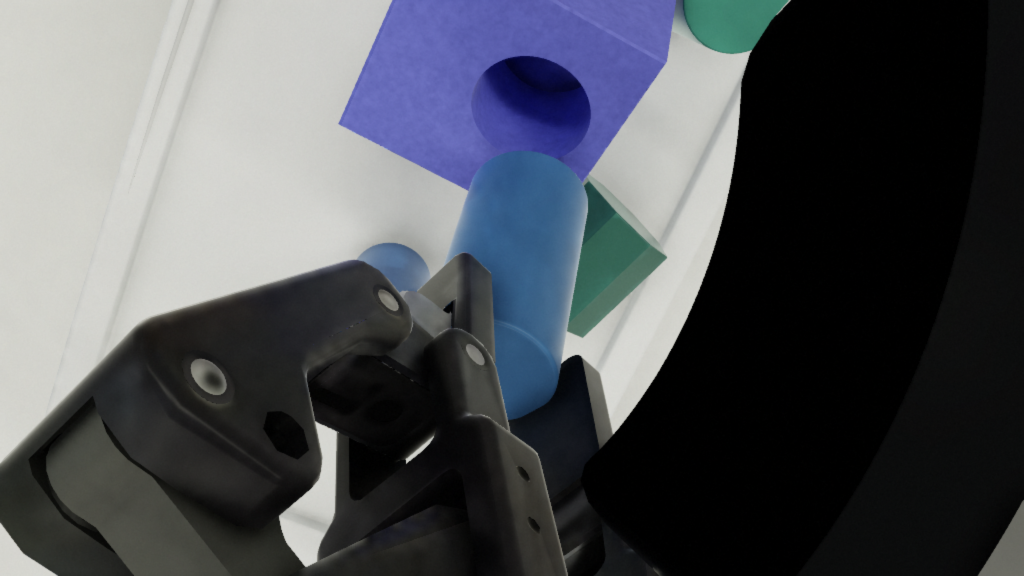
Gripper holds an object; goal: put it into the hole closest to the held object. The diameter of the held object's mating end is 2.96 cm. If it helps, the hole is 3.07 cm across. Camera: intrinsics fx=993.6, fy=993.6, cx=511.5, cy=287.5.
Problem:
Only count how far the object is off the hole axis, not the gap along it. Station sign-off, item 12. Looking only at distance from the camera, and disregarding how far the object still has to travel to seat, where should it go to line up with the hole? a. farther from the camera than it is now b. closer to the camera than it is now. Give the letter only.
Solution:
b
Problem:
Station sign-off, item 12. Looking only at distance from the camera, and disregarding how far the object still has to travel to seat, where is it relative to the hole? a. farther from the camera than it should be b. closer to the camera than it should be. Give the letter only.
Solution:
a
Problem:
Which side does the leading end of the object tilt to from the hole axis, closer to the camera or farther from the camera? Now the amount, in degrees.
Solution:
Farther, 1°
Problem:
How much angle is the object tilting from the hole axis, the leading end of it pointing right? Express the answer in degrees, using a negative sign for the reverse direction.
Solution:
-1
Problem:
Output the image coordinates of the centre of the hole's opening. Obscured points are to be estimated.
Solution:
(530, 110)
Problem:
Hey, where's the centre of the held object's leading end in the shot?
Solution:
(528, 199)
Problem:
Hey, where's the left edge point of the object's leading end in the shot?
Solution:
(471, 182)
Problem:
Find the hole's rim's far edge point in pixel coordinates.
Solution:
(516, 158)
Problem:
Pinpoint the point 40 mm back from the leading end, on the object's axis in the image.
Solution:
(501, 307)
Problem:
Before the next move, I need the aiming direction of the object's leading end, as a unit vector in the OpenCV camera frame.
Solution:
[0.16, -0.65, 0.74]
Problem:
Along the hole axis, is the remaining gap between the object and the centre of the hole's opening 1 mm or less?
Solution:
No
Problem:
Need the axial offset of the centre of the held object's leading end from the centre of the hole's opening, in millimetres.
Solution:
20.4 mm
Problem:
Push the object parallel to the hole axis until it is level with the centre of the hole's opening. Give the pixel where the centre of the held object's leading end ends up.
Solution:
(542, 154)
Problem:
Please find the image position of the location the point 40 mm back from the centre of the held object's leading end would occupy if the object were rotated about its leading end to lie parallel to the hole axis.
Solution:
(496, 308)
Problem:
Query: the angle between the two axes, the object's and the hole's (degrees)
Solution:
2°
